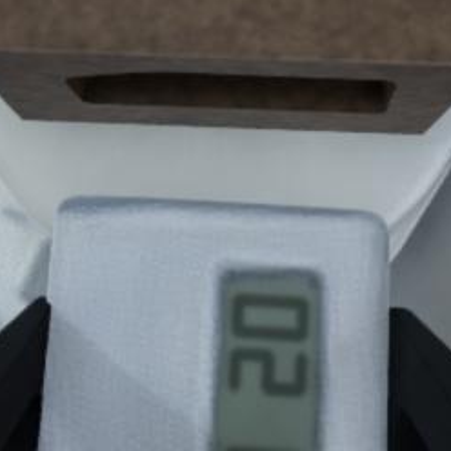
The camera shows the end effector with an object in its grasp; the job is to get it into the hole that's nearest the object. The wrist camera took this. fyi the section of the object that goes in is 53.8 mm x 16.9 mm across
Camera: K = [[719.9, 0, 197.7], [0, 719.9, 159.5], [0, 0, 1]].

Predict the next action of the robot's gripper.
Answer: Tilt the object's tail end 3 deg nearer to the camera, pivoting on its leading end. Shift the object 0.16 cm nearer to the camera. Then slide it straight in.
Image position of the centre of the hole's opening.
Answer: (230, 92)
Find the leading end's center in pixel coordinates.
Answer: (223, 205)
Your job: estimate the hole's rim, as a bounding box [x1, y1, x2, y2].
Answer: [67, 71, 395, 113]
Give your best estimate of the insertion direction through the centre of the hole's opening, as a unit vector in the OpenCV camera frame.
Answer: [0.05, -0.97, 0.23]
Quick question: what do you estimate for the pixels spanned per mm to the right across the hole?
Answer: 6.0
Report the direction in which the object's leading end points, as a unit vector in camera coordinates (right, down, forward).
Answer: [0.06, -0.98, 0.17]
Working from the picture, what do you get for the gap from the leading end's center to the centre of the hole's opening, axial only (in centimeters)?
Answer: 1.88 cm
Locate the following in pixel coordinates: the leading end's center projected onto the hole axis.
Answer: (225, 203)
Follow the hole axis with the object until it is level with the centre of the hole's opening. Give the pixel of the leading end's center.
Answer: (227, 95)
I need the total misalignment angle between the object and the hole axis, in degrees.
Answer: 4 deg
